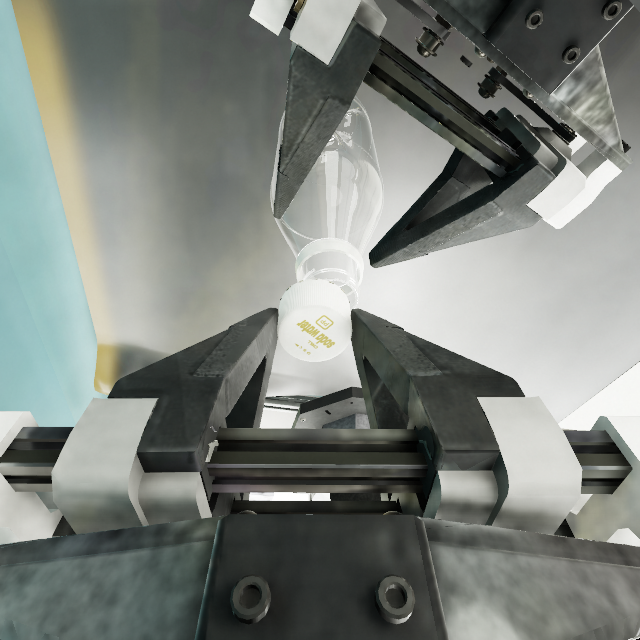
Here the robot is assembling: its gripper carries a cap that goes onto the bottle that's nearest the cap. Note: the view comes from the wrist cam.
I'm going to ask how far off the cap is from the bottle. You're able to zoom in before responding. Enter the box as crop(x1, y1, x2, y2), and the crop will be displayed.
crop(260, 230, 400, 370)
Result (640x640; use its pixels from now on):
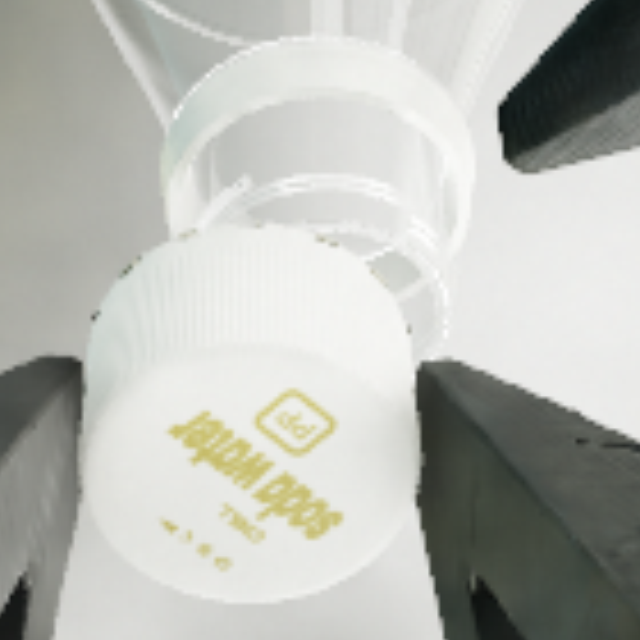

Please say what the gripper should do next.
Tilt the cap's rear end 10 degrees further from the camera, pivoting on its leading end. Shift the cap 6.8 mm to the right and 2.6 mm nearer to the camera. Then slide it straight on.
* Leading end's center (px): (249, 360)
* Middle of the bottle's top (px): (321, 319)
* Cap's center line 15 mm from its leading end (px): (249, 458)
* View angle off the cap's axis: 35 degrees
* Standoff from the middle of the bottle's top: 2.6 mm
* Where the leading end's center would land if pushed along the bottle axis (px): (249, 341)
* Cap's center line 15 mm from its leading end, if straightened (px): (248, 479)
